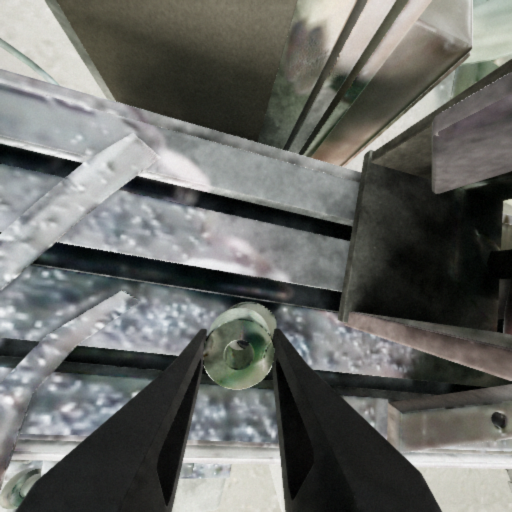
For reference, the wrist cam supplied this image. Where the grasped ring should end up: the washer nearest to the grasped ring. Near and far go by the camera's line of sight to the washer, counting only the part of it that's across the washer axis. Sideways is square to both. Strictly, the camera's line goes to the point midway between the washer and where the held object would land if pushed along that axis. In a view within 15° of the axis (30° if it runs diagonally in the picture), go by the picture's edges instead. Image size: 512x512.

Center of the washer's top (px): (249, 336)
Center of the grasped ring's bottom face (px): (239, 337)
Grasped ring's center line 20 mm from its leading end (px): (239, 354)
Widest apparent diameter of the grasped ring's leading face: 62 px
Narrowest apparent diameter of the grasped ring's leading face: 59 px
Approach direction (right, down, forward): [-0.18, 0.10, 0.98]
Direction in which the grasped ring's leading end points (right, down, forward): [-0.08, -0.04, 1.00]
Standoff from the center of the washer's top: 9 mm
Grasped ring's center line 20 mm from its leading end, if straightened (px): (242, 348)
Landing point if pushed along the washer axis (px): (238, 333)
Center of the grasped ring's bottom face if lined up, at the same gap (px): (251, 340)
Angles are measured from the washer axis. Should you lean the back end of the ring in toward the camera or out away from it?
toward
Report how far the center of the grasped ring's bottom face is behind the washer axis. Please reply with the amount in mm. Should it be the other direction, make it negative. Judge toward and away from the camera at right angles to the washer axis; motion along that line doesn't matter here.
-5
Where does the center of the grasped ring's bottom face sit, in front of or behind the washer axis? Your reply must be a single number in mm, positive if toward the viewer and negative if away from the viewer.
+5
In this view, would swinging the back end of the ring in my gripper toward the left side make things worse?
Yes
